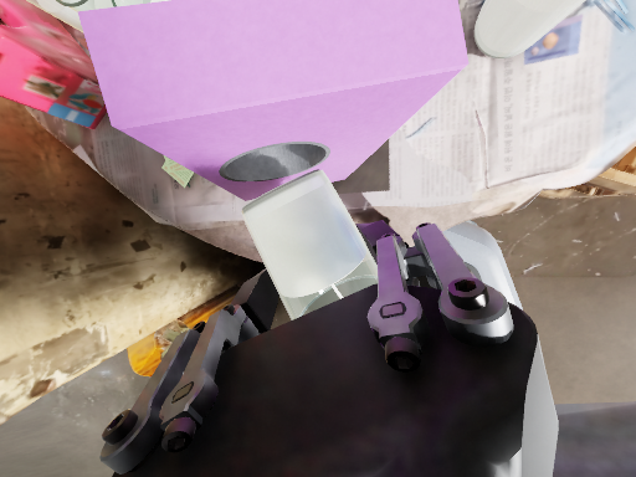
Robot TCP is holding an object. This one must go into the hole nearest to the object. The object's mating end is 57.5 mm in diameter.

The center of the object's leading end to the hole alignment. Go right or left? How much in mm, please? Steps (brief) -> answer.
Leading end at (281, 189), hole at (277, 165)
Gap along the axis ≈ 14.6 mm
Pushed straight in, it lands at (275, 164)
Its miss has a component of 1.8 px left
Scale that way ≈ 1.7 px/mm
Offset = 1.8 / 1.7 = 1.1 mm
=> right, 1.1 mm
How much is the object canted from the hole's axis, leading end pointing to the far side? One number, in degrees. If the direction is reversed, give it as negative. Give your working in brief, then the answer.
If it were straight, the object would be seen about 80° from end-on
It's seen about 86° from end-on
Its tail end leans 86 - 80 = 6° to the far side, so its leading end points to the near side
=> -6
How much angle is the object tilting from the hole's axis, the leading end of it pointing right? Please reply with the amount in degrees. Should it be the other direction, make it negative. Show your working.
Leading end at (281, 189)
50 mm back along its center line: (319, 261)
If it were straight, that would be at (301, 270)
The difference has a component of 19.7 px right
At about 1.61 px/mm, that's 19.7 / 1.61 = 12.2 mm
Its tail end leans asin(12.2 / 50) = 14° that way, so its leading end points left
=> -14
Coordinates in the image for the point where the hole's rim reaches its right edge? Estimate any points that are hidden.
(325, 155)
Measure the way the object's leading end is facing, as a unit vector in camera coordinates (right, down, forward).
[-0.45, -0.87, -0.21]
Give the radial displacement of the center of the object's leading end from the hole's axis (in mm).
3.7 mm
